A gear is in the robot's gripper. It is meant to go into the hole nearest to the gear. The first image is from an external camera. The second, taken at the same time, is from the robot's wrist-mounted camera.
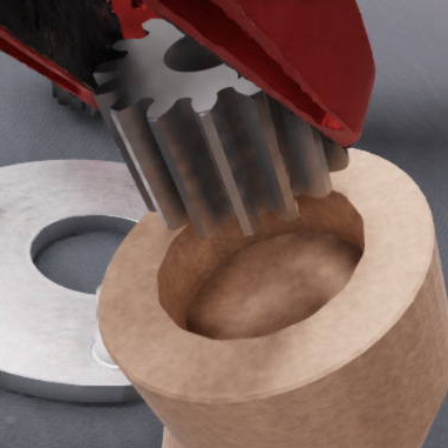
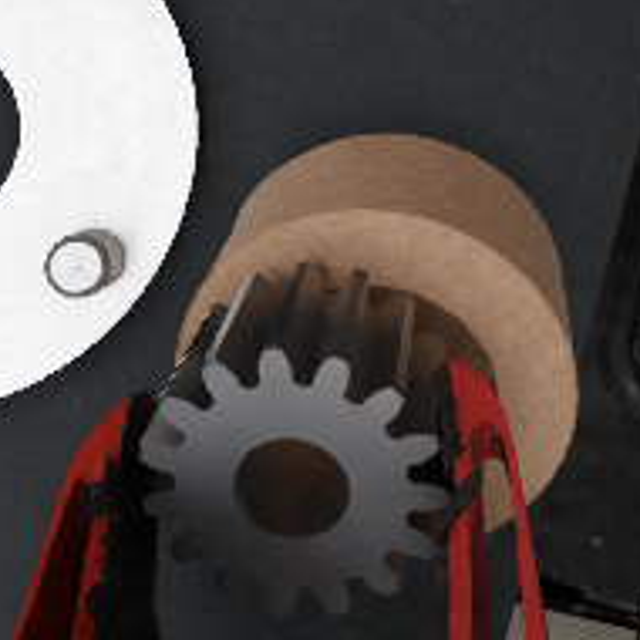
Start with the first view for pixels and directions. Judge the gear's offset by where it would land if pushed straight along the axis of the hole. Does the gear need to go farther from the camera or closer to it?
Closer to the camera, by 11.7 mm.
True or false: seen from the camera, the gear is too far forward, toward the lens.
False
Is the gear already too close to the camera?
No
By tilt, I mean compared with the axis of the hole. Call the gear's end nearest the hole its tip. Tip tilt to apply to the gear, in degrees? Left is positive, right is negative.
-3°
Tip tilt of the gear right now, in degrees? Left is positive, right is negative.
+3°
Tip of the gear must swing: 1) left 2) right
2
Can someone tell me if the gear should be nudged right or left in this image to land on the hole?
It should be nudged left.
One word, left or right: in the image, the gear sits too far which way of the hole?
right
